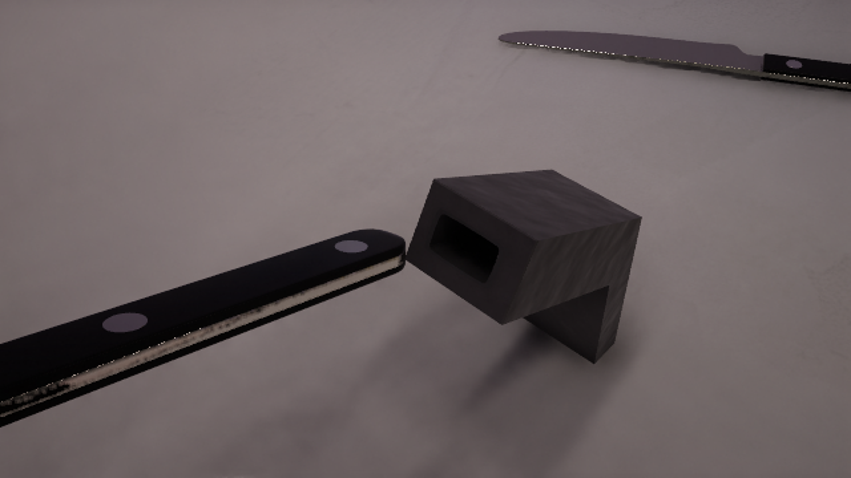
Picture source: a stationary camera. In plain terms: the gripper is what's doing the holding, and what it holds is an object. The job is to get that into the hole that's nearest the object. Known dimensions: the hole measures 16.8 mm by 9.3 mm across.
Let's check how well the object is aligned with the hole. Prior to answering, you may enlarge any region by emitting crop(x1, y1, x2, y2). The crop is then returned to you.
crop(210, 10, 610, 410)
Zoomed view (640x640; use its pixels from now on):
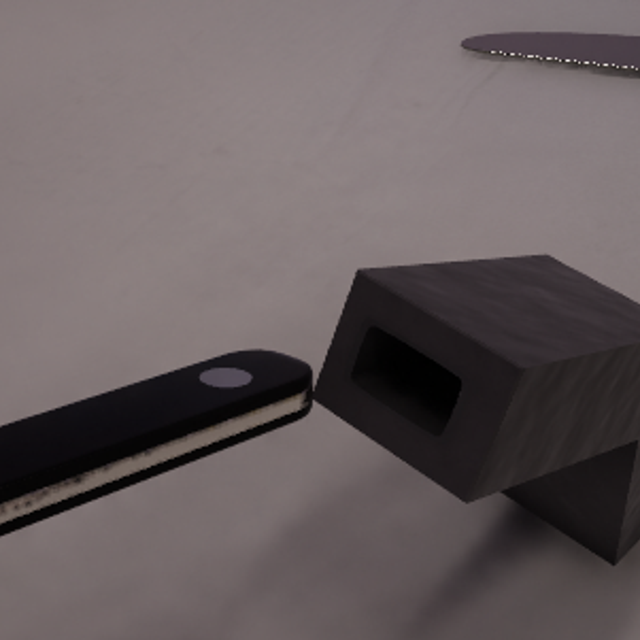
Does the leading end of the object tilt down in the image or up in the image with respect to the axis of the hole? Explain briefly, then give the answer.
Leading end at (296, 374)
30 mm back along its center line: (109, 440)
If it were straight, that would be at (122, 405)
The difference has a component of 31.8 px down in the image
At about 9.12 px/mm, that's 31.8 / 9.12 = 3.5 mm
Its tail end leans asin(3.5 / 30) = 7° that way, so its leading end points up in the image
So: Up
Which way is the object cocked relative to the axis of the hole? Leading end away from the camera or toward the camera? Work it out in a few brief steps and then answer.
Leading end at (296, 374)
30 mm back along its center line: (109, 440)
If it were straight, that would be at (122, 405)
The difference has a component of 22.9 px away from the camera
At about 6.18 px/mm, that's 22.9 / 6.18 = 3.7 mm
Its tail end leans asin(3.7 / 30) = 7° that way, so its leading end points toward the camera
So: Toward
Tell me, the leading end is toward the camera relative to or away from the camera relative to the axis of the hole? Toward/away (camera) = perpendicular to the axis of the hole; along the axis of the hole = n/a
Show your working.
Leading end at (296, 374), hole at (404, 380)
Gap along the axis ≈ 16.1 mm
Pushed straight in, it lands at (370, 361)
Its miss has a component of 29.7 px away from the camera
Scale that way ≈ 5.95 px/mm
Offset = 29.7 / 5.95 = 5.0 mm
So: Away
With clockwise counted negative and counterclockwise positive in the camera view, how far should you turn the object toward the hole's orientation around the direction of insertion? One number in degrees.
-13°
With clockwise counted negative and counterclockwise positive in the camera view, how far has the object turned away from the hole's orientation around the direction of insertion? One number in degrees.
+13°
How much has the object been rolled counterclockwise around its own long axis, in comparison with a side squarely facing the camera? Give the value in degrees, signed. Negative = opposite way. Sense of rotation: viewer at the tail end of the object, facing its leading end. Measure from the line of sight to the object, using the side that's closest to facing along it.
-30
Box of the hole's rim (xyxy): [347, 321, 465, 441]
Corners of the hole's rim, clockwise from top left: (369, 321), (465, 380), (440, 441), (347, 380)
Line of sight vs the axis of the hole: 35°
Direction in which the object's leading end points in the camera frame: [0.67, -0.24, 0.71]
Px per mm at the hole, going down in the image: 7.4
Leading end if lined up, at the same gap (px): (332, 395)
